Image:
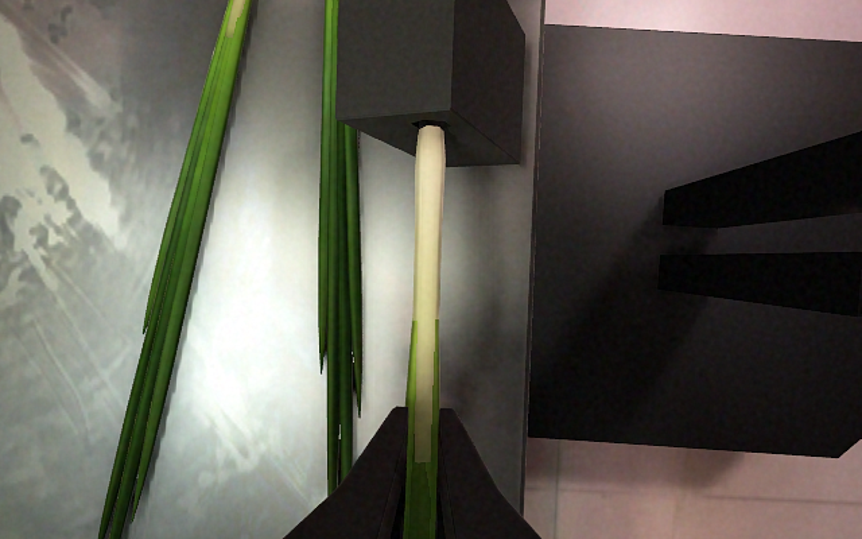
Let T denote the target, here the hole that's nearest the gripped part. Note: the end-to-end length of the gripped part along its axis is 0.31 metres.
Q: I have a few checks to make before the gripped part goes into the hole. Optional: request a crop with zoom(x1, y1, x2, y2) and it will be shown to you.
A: zoom(350, 70, 490, 210)
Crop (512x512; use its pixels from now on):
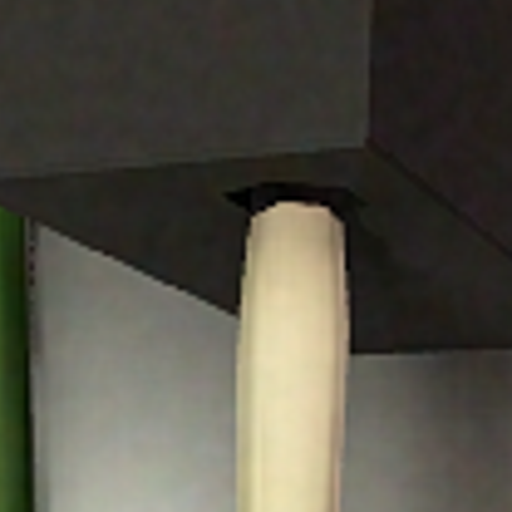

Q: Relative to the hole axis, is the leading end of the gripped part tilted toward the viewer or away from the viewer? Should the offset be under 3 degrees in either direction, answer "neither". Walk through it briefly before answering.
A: If it were straight, the gripped part would be seen about 75° from end-on
It's seen about 64° from end-on
Its rear end leans 75 - 64 = 11° toward the viewer, so its leading end points away from the viewer
Answer: away

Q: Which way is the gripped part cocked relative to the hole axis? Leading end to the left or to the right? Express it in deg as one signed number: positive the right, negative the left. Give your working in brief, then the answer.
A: Leading end at [297, 204]
10 mm back along its center line: [293, 349]
If it were straight, that would be at [291, 357]
The difference has a component of 1.1 px to the right
At about 15.35 px/mm, that's 1.1 / 15.35 = 0.1 mm
Its rear end leans asin(0.1 / 10) = 1° that way, so its leading end points to the left
Answer: -1
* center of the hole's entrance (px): [296, 200]
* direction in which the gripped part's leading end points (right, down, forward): [0.03, -0.99, 0.17]
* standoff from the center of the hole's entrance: 0.2 mm
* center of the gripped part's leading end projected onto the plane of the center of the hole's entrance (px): [297, 200]
